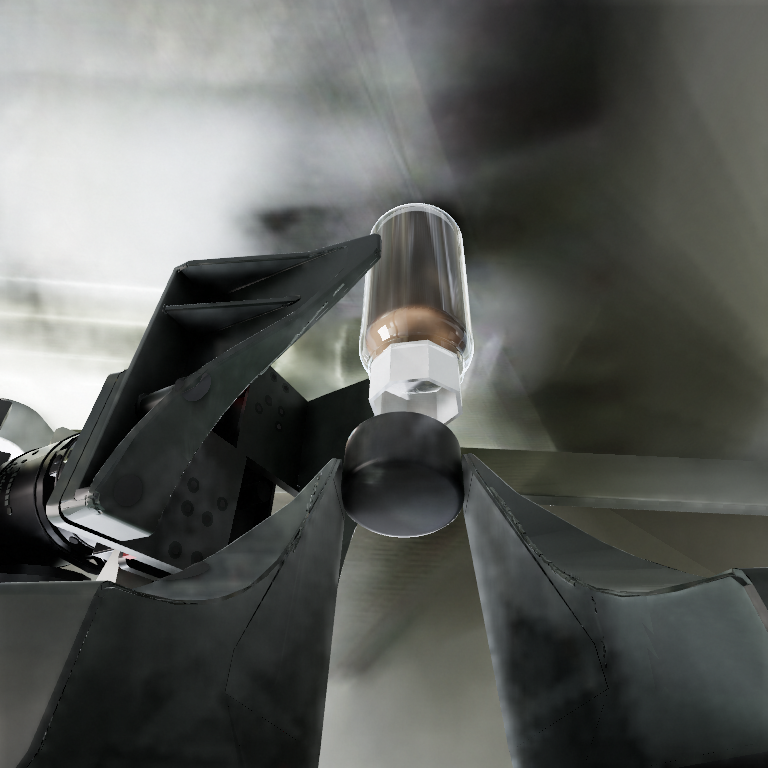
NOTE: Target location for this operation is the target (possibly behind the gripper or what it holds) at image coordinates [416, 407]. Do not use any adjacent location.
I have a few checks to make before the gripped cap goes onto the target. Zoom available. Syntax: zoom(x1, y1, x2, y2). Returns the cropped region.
zoom(300, 330, 520, 550)
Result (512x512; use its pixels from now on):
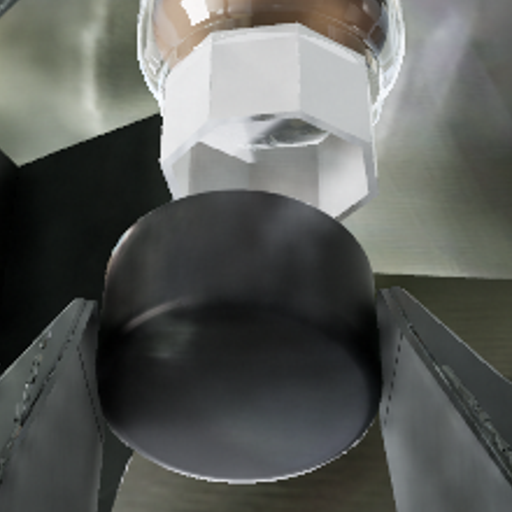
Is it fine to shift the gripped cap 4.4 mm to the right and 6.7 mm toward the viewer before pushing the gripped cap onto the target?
Not yet. Tilt the gripped cap's tail end 14° away from the viewer, pivoting on its leading end. Then make that move, and guide it straight on.
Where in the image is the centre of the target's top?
(271, 180)
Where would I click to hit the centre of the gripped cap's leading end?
(239, 288)
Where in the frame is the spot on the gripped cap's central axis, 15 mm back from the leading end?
(237, 373)
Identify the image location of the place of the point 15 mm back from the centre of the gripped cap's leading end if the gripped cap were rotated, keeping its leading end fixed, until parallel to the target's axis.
(237, 390)
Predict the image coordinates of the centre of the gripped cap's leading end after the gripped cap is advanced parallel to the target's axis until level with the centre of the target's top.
(240, 207)
